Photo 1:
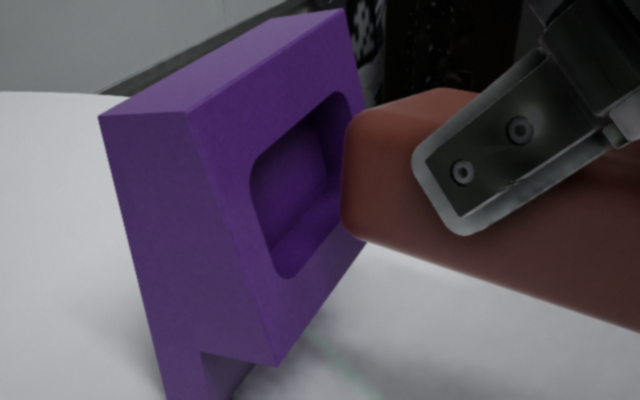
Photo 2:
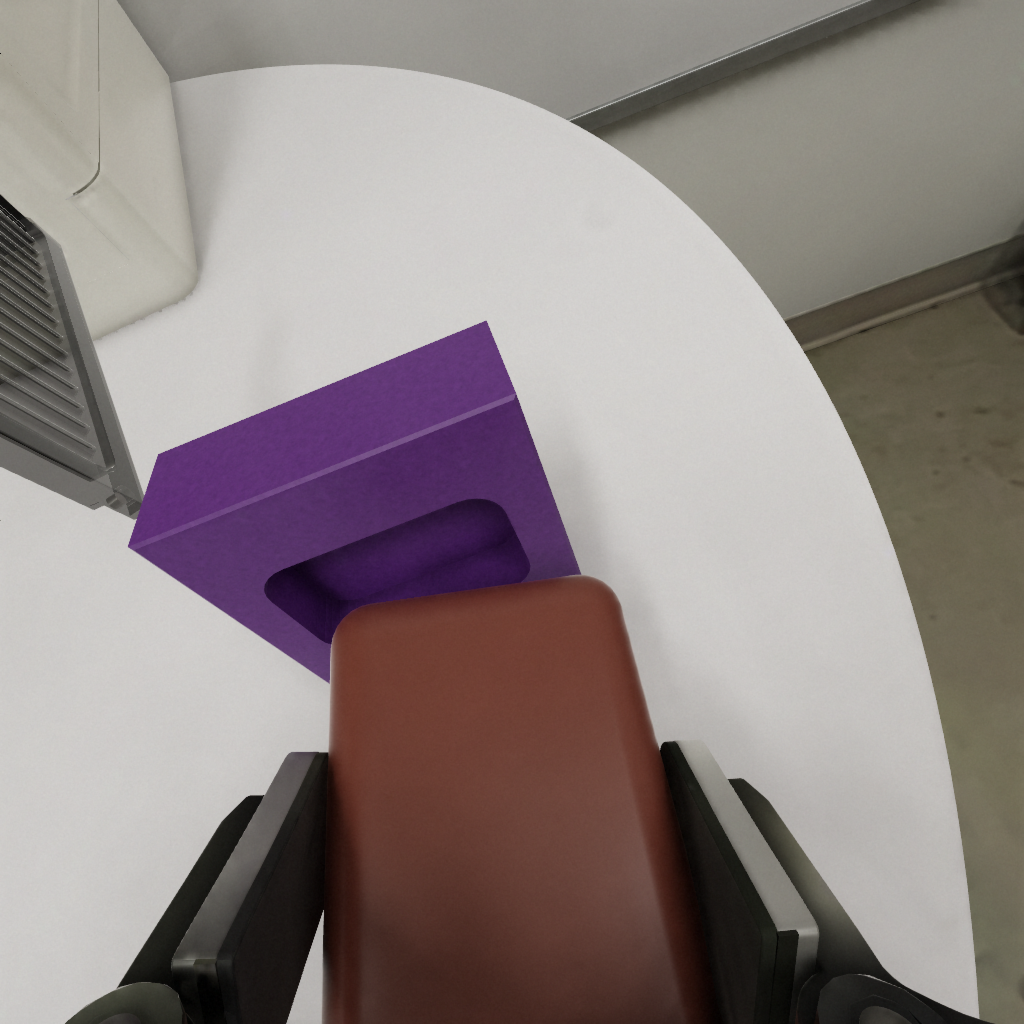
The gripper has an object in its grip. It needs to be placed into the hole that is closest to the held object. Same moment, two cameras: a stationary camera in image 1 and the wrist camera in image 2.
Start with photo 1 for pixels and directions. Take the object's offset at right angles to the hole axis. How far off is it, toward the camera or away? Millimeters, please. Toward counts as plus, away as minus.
-13.3 mm

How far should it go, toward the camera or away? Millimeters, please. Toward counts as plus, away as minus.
+13.3 mm

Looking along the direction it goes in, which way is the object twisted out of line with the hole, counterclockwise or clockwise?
It's twisted 14° clockwise out of line.

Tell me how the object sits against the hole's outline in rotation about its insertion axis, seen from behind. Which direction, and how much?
Clockwise, 14 degrees

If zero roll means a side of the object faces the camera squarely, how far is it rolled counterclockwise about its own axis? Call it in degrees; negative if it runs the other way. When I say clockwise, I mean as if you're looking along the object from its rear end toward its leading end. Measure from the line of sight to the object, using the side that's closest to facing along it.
19

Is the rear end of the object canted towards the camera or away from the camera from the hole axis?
towards

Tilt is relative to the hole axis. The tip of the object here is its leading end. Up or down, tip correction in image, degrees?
Down 13°

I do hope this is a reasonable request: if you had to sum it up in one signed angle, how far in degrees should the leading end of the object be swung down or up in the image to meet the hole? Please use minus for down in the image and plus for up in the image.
-13°
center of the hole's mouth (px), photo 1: (315, 179)
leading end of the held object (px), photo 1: (382, 153)
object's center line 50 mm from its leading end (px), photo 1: (561, 197)
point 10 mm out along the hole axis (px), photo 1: (346, 180)
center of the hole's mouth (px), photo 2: (405, 580)
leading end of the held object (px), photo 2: (478, 608)
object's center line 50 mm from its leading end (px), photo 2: (512, 895)
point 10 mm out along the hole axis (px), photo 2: (410, 616)
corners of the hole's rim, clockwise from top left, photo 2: (247, 583), (494, 488), (537, 578), (337, 652)
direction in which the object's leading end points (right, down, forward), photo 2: [-0.15, -0.85, 0.50]
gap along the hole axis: 14.5 mm
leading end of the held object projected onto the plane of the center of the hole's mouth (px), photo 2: (466, 556)
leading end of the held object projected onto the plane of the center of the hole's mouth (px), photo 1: (338, 153)

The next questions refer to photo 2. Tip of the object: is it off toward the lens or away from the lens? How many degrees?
Toward the lens, 12°

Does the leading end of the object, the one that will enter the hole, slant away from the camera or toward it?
toward

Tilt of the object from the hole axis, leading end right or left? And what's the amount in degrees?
right, 4 degrees

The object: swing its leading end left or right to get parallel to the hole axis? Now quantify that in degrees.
left, 4 degrees
